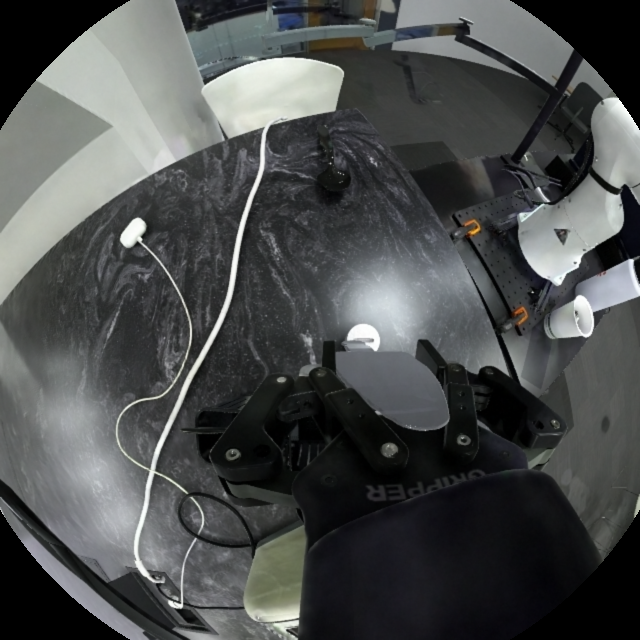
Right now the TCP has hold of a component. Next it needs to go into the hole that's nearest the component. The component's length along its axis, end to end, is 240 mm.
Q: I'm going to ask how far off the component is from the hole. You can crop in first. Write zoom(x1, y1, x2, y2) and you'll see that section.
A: zoom(300, 290, 400, 390)
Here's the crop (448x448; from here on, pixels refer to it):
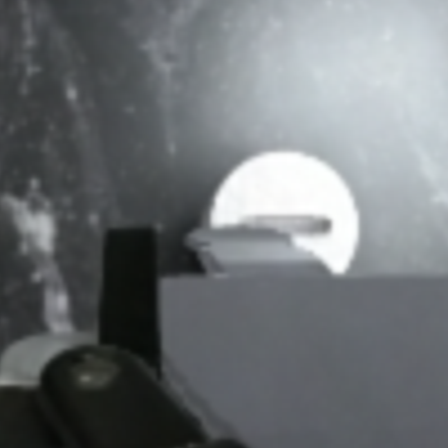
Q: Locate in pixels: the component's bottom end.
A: (232, 230)
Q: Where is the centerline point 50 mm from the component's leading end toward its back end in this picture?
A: (255, 252)
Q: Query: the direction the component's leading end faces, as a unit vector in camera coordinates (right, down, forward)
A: [0.01, -0.02, 1.00]
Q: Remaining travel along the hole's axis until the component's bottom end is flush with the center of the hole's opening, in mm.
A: Can't tell exactly from nearly end-on: roughly 0 to 9 mm. A look from the side would help.
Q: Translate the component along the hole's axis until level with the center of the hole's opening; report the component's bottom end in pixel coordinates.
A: (232, 230)
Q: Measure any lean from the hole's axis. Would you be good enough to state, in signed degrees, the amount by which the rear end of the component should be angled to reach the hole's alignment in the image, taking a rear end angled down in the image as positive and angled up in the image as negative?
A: -12°
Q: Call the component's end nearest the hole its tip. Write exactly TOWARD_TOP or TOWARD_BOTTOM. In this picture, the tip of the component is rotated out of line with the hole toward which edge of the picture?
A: TOWARD_TOP
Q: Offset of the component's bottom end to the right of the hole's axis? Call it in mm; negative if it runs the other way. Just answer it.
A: -14.8
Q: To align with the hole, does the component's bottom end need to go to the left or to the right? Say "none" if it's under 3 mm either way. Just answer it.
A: Right
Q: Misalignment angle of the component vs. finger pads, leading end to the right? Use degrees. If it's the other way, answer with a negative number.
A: -1
